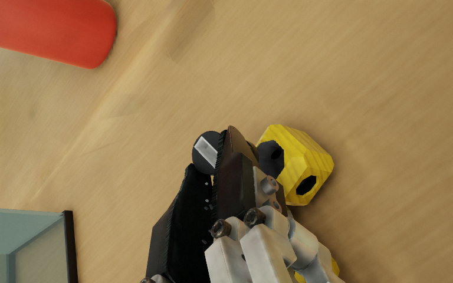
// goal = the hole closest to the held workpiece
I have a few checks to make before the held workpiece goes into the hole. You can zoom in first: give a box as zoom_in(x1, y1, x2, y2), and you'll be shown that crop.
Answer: zoom_in(170, 80, 310, 220)
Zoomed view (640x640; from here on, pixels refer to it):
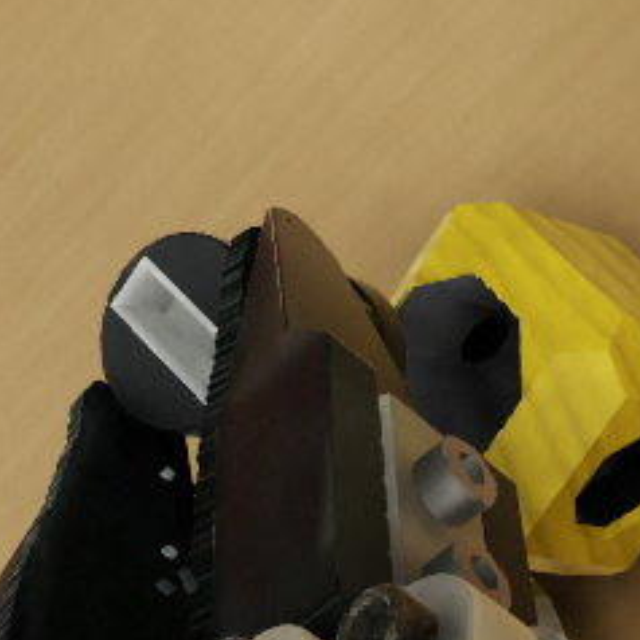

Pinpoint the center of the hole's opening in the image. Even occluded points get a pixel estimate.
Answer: [443, 371]

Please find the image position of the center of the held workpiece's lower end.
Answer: [338, 366]

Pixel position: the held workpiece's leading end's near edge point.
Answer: [412, 383]

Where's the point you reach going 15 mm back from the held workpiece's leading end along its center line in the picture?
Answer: [247, 346]

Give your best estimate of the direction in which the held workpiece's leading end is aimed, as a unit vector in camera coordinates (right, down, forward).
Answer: [0.57, 0.15, 0.81]

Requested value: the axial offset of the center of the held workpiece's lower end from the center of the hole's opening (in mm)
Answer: 7.5

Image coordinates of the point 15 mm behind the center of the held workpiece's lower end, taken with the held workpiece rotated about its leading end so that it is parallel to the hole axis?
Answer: [226, 342]

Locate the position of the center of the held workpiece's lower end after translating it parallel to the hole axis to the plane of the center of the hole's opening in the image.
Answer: [390, 377]

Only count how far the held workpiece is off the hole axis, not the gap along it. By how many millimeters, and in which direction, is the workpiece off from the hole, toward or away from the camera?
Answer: 6.2 mm away from the camera

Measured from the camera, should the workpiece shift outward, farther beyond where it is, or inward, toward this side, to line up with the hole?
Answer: Inward

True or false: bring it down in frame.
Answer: False

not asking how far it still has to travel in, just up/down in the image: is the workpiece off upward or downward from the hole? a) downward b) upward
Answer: a

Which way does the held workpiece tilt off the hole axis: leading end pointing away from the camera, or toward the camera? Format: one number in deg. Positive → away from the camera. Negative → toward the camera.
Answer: 10

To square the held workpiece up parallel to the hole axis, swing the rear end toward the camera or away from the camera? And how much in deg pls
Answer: 10° away
